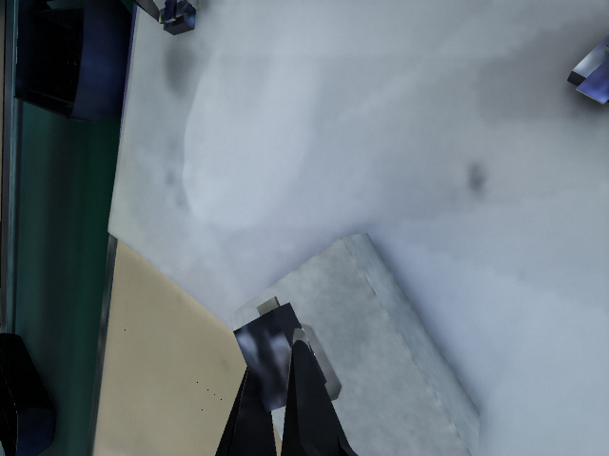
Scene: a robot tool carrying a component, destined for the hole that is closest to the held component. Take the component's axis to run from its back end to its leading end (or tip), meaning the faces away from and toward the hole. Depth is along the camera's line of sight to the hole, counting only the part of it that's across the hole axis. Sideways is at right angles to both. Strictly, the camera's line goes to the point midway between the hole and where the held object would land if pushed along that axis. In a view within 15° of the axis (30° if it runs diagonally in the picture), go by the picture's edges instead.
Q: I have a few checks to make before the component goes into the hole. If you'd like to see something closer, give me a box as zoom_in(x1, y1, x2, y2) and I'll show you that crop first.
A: zoom_in(160, 186, 430, 456)
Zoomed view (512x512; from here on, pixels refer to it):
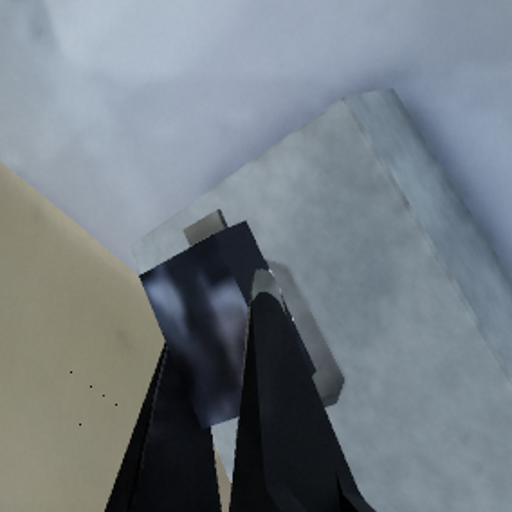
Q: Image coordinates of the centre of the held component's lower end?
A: (250, 303)
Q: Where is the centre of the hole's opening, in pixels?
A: (284, 335)
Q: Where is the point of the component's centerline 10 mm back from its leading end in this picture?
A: (217, 326)
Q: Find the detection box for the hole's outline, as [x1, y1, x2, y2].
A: [233, 260, 341, 412]
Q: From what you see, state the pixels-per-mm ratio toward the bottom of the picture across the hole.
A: 4.5
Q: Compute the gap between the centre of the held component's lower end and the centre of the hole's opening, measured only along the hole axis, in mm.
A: 30.8 mm
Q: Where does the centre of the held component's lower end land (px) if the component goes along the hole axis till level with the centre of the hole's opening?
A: (330, 250)
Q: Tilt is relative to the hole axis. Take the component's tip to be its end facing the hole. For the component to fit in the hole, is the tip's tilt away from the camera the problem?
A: Yes
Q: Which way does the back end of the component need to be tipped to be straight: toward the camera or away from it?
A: The back end needs to be tipped away from the camera.
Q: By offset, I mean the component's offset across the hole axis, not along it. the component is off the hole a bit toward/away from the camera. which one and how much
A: toward, 24.7 mm
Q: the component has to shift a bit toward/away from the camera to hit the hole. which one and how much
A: away, 24.7 mm
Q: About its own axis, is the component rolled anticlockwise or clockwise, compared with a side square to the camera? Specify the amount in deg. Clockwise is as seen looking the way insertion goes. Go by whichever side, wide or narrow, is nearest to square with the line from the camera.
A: clockwise, 7°
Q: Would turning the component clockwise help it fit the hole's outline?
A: No.
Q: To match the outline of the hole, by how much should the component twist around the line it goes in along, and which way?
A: Anticlockwise, 2°.
